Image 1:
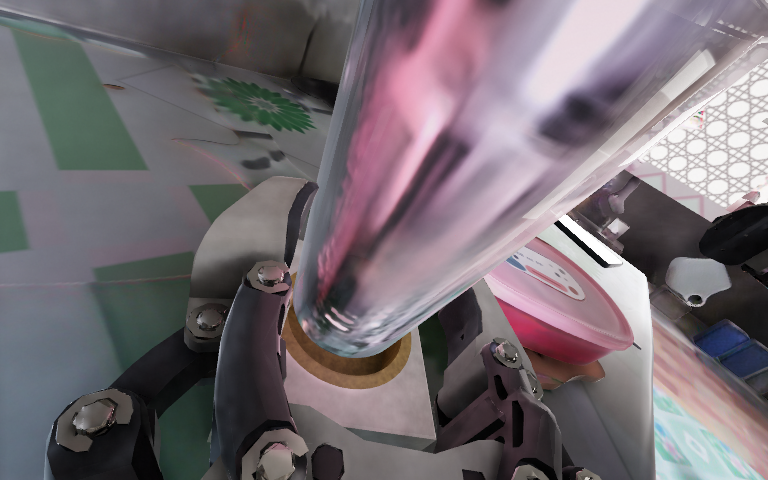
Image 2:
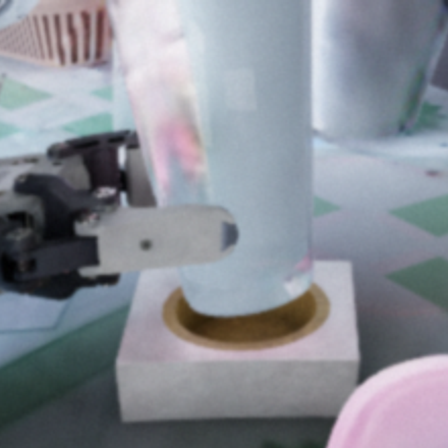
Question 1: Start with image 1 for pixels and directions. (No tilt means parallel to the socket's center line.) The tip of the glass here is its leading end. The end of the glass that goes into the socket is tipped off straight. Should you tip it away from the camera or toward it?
toward
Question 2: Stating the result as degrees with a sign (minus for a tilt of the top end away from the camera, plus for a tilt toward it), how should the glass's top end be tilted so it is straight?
-10.4°
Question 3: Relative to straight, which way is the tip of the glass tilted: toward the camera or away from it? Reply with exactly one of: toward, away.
away
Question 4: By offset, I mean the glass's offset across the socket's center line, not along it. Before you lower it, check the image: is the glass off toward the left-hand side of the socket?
Yes
